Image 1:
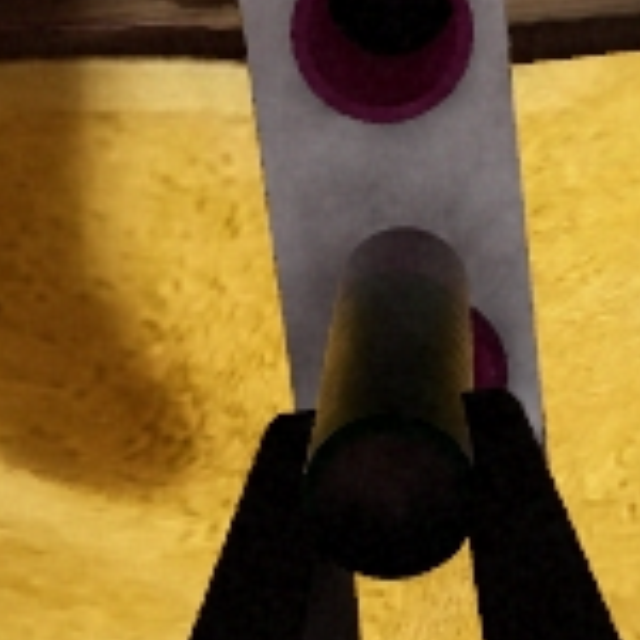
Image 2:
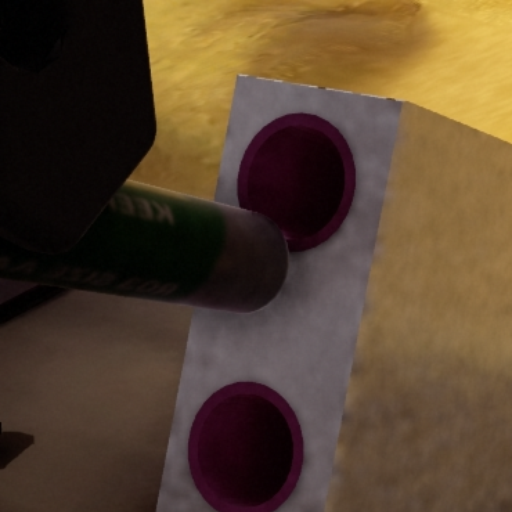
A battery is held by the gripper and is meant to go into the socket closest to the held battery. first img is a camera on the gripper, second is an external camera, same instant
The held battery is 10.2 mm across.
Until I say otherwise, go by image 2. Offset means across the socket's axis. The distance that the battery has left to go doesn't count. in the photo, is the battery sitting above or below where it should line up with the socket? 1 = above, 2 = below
2

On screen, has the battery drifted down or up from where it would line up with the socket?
Down

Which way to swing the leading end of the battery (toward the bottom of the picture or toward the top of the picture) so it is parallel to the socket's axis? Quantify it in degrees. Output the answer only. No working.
1° up
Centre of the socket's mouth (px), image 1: (420, 373)
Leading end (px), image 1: (404, 286)
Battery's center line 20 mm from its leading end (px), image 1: (398, 370)
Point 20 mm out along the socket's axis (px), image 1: (417, 460)
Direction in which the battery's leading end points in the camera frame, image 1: [0.04, -0.31, 0.95]
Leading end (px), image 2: (249, 263)
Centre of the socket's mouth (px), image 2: (295, 182)
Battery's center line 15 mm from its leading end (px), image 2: (145, 242)
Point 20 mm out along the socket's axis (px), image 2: (163, 146)
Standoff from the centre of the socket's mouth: 5.3 mm
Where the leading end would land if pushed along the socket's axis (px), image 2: (281, 269)
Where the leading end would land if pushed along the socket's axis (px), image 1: (405, 269)

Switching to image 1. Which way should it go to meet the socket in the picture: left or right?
Right

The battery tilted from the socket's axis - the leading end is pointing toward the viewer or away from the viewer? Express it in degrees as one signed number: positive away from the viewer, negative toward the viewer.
-1

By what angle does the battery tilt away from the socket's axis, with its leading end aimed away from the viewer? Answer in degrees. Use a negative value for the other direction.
-1

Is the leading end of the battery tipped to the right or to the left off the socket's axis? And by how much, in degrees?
0°

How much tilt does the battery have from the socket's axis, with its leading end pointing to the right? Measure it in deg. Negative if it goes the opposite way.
0
